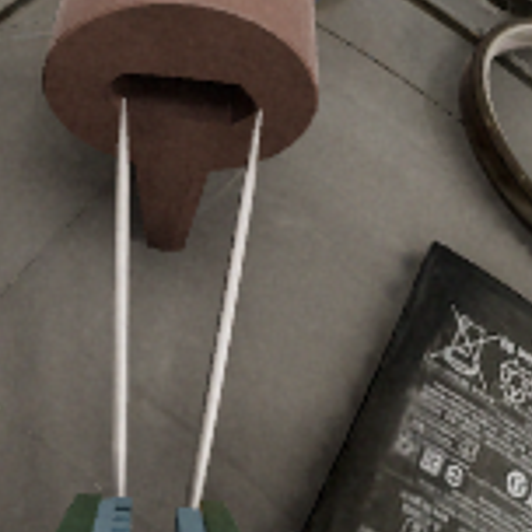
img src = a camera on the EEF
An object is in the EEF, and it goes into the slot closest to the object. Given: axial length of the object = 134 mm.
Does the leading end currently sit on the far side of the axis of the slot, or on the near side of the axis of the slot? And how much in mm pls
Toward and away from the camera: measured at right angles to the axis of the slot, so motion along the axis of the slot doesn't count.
Near side, 2.7 mm

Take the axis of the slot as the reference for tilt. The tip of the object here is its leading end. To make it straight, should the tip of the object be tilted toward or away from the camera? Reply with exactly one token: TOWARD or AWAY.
AWAY

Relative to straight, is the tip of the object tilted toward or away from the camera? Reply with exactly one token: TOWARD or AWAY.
TOWARD

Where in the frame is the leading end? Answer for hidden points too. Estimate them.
(191, 103)

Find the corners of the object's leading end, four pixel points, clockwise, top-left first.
(122, 97), (260, 111), (259, 113), (123, 99)

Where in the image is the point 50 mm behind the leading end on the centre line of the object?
(160, 447)

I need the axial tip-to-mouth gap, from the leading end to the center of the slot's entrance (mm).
3.1 mm

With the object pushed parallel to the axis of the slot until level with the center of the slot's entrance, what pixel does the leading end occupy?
(193, 88)
